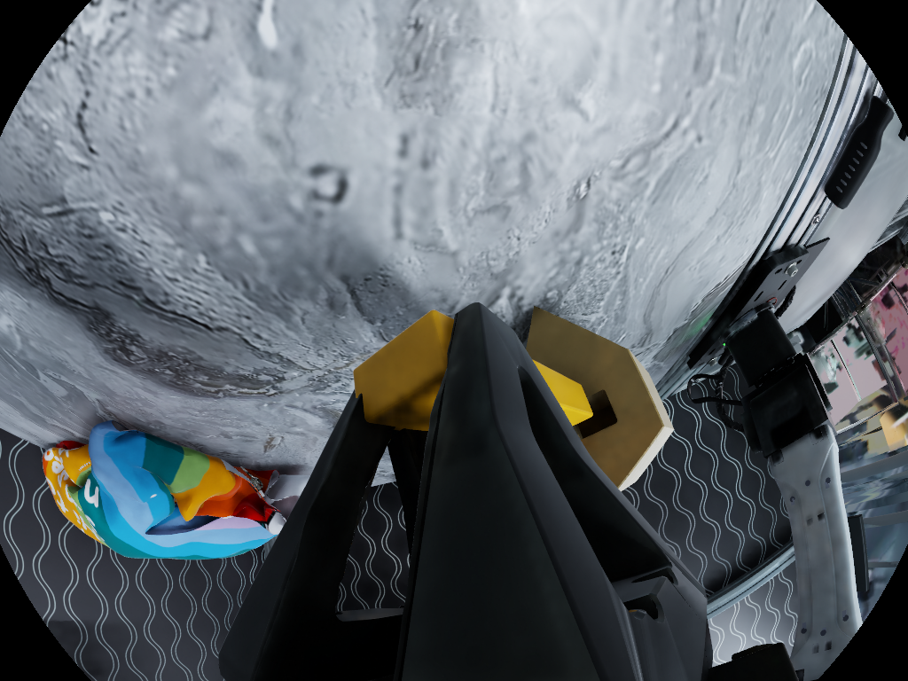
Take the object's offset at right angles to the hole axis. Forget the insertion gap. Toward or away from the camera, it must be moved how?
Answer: Toward the camera
